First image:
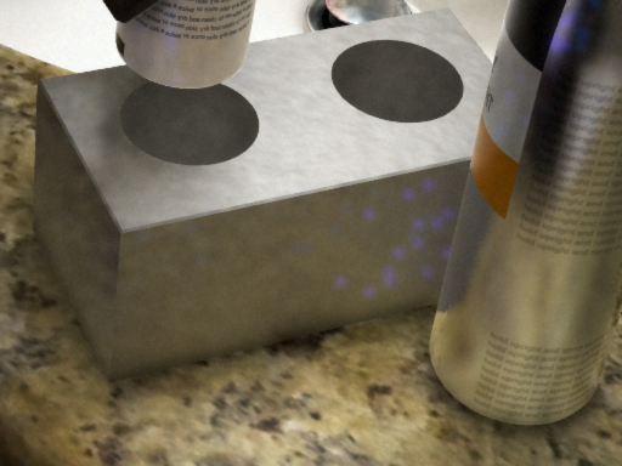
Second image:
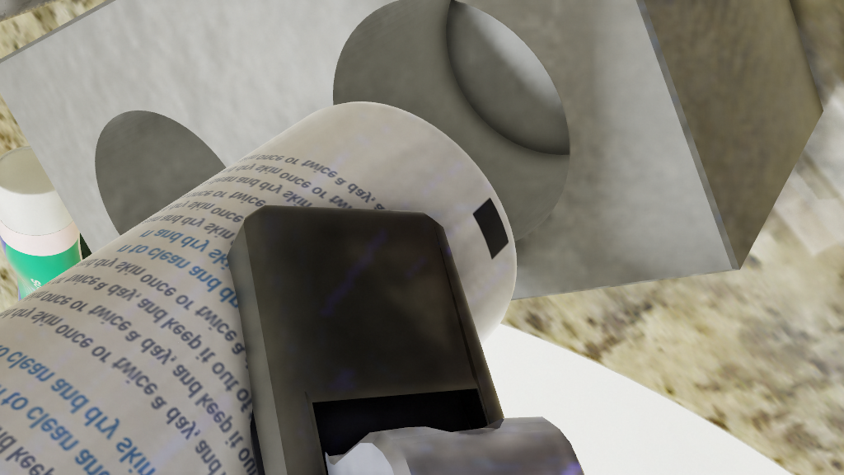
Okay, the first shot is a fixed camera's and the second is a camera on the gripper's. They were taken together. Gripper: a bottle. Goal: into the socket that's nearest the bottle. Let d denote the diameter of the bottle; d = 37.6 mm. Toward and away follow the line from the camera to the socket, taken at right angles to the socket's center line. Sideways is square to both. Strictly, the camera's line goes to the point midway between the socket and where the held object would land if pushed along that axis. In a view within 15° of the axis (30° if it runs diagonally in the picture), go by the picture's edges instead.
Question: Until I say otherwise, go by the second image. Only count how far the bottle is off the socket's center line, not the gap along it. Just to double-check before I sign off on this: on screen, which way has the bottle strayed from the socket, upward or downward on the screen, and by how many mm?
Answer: Downward, 6.4 mm
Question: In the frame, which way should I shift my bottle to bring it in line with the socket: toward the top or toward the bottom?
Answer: top
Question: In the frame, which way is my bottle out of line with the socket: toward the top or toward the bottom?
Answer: bottom
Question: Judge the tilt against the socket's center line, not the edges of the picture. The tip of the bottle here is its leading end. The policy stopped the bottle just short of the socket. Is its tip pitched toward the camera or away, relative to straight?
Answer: Its tip is pitched toward the camera.
